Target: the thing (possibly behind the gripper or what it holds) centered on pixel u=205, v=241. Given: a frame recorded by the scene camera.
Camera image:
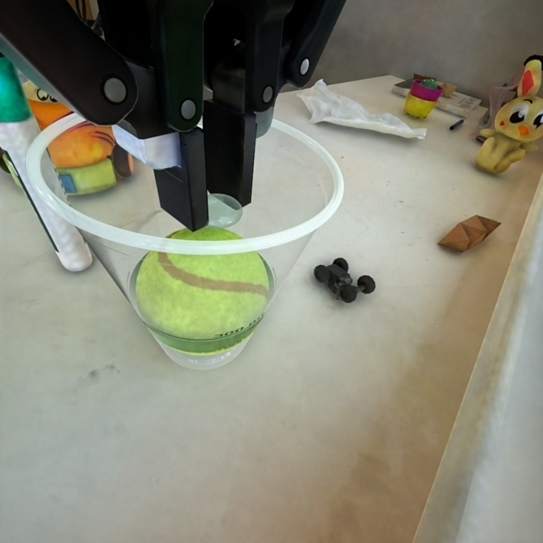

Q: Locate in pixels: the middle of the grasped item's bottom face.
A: (217, 217)
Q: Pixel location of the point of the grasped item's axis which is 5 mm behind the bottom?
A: (216, 206)
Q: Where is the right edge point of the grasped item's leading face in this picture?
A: (241, 216)
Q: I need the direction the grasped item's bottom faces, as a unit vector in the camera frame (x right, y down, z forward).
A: [-0.08, 0.71, 0.70]
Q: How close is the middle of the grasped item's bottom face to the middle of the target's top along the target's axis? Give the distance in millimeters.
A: 11 mm
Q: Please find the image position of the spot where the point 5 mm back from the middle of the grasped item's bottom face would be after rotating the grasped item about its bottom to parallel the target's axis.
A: (217, 206)
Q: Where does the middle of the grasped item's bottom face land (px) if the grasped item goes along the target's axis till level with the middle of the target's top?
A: (216, 236)
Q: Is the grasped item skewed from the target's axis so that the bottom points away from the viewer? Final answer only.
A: no
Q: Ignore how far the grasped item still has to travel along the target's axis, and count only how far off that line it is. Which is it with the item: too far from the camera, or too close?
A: Too far from the camera, 4 mm.
